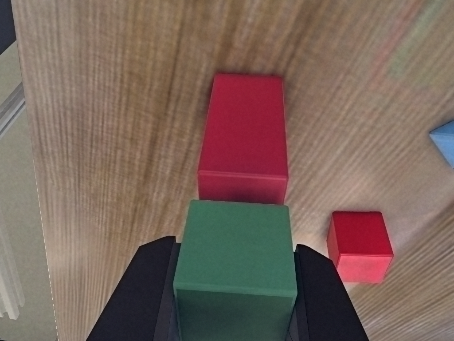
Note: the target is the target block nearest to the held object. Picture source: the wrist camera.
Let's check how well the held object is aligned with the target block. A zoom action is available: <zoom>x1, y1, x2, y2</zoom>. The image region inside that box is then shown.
<zoom>50, 70, 320, 340</zoom>
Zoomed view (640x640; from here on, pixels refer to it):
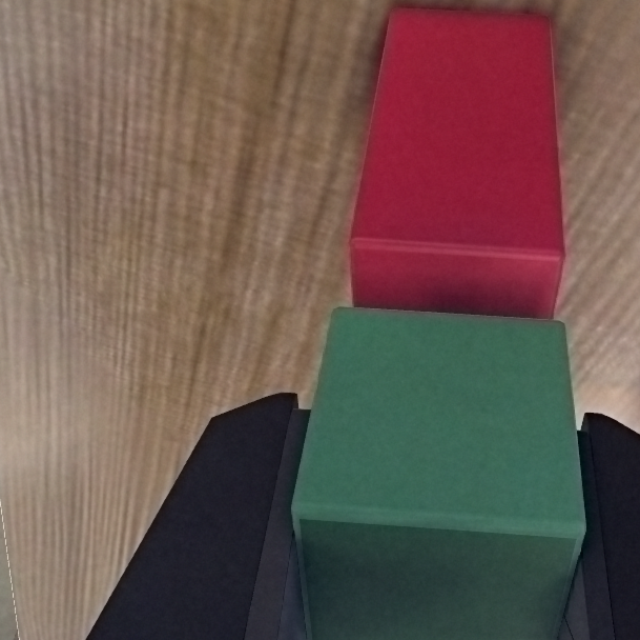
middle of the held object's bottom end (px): (443, 388)
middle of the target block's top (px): (452, 320)
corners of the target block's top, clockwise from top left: (346, 242), (568, 256), (542, 386), (355, 373)
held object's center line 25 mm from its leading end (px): (434, 557)
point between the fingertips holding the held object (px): (439, 459)
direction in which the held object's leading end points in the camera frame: [0.06, -0.62, 0.78]
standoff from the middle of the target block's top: 11.1 mm
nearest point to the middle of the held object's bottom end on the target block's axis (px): (448, 384)
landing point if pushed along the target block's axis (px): (447, 323)
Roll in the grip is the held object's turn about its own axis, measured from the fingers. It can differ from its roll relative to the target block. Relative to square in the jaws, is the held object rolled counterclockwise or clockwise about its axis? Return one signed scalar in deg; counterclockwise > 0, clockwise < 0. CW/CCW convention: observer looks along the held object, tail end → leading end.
1
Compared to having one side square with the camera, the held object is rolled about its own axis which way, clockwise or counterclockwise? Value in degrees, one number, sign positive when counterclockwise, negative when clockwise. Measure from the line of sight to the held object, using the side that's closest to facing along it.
0
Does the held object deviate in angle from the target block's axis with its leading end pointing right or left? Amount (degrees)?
0 degrees
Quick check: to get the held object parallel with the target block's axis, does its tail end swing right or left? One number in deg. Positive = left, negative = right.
0
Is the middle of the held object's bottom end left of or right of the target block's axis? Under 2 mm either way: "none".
none
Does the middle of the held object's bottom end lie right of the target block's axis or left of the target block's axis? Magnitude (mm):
left, 0.6 mm
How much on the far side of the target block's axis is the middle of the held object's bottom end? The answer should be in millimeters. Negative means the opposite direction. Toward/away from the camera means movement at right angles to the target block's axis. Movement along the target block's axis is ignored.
0.9
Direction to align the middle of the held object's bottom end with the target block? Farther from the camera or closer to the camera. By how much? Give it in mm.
closer, 0.9 mm
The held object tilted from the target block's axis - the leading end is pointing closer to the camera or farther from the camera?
farther
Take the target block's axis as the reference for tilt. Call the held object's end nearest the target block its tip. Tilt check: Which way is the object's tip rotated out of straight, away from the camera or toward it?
The tip is rotated 6° away from the camera.
